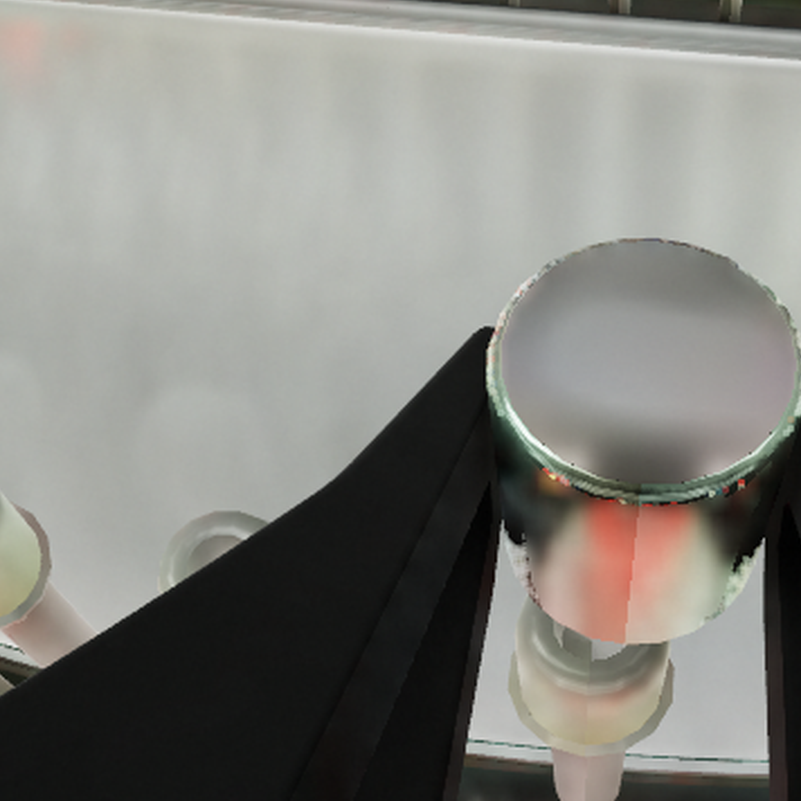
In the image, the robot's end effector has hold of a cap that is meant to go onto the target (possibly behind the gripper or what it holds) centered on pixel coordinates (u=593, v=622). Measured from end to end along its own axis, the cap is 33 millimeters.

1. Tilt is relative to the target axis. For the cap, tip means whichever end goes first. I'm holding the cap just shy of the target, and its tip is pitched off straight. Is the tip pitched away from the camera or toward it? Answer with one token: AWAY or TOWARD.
TOWARD

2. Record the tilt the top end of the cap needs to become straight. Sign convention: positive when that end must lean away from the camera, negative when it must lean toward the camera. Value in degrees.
-2°

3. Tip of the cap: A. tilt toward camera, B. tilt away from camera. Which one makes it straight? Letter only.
B

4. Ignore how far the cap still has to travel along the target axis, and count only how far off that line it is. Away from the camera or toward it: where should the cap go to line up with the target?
Away from it

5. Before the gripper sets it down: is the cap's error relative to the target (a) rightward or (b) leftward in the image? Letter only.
a

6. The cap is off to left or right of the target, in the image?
Right

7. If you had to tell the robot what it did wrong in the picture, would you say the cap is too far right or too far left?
I'd say it's too far right.
